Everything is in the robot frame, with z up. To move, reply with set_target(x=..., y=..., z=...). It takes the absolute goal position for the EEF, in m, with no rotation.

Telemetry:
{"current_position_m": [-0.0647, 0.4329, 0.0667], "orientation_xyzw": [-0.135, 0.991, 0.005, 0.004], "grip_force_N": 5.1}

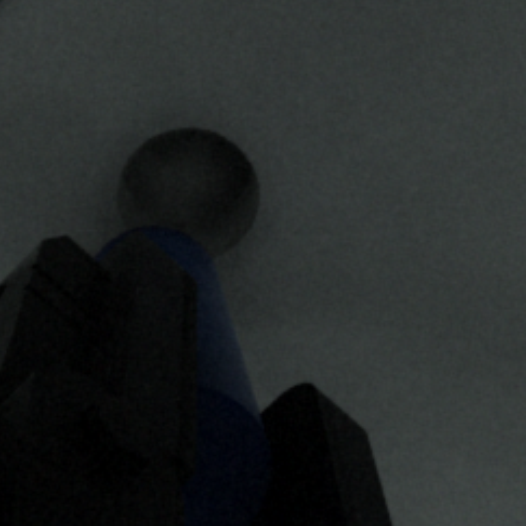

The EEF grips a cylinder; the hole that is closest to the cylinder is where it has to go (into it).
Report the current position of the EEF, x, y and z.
[-0.0647, 0.4329, 0.0667]
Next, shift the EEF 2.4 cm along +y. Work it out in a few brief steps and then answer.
Now at [-0.0647, 0.4329, 0.0667]
Move by [0.0000, 0.0240, 0.0000]
x: -0.0647 + 0.0000 = -0.0647
y: 0.4329 + 0.0240 = 0.4569
z: 0.0667 + 0.0000 = 0.0667
Final answer: set_target(x=-0.0647, y=0.4569, z=0.0667)
